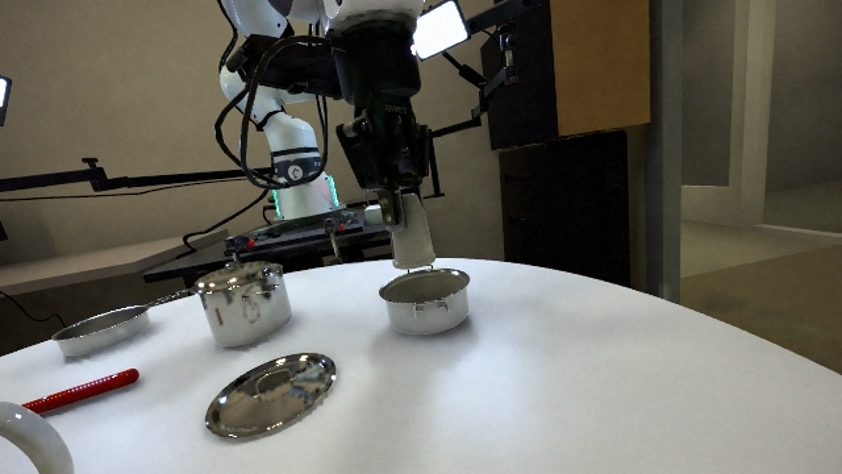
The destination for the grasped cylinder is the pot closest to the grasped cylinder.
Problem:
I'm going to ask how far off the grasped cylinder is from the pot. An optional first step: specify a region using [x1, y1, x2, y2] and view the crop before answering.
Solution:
[280, 120, 490, 330]
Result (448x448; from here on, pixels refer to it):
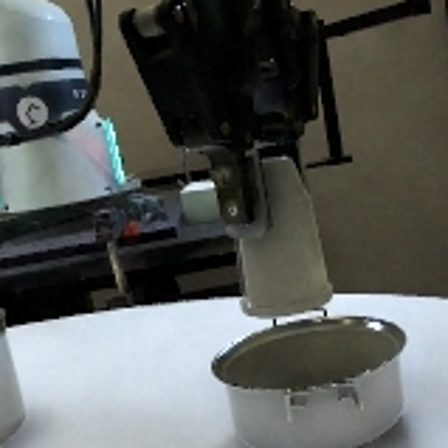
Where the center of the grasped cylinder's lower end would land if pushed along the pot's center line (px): [296, 355]
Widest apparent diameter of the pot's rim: 189 px
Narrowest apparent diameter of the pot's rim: 65 px
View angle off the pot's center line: 70.1°
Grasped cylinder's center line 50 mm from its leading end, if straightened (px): [270, 204]
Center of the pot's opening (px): [308, 348]
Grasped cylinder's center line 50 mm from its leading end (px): [270, 204]
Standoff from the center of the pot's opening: 27.3 mm
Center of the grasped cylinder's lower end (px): [287, 303]
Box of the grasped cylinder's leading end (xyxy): [241, 289, 333, 319]
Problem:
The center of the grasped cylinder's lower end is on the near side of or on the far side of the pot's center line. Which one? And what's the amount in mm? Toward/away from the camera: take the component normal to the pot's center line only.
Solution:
Hard to tell from this view: somewhere between 16.0 mm to the near side and 2.0 mm to the far side. A closer look or another angle would help.
